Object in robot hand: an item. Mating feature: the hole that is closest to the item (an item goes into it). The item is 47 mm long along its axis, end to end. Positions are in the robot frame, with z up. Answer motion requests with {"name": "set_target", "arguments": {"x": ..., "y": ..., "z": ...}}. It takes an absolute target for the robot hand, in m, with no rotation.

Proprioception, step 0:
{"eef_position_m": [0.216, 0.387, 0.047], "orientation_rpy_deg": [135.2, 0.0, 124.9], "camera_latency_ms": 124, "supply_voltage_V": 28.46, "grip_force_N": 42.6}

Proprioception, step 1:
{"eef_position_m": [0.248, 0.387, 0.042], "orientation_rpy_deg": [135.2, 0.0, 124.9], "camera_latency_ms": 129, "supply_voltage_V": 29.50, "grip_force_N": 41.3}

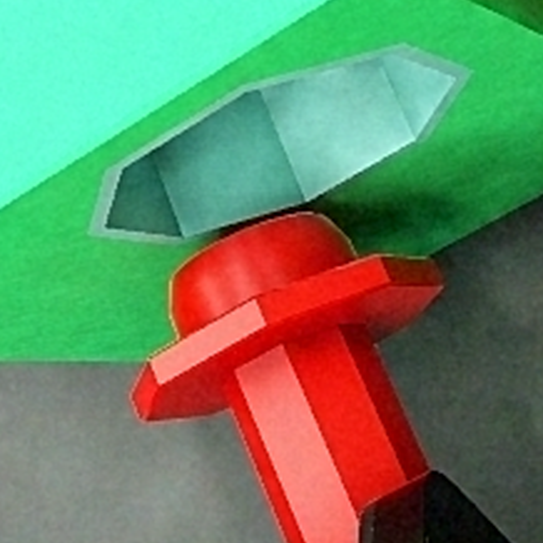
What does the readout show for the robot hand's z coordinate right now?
0.042
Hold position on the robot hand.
{"name": "set_target", "arguments": {"x": 0.248, "y": 0.387, "z": 0.042}}
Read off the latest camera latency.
129 ms
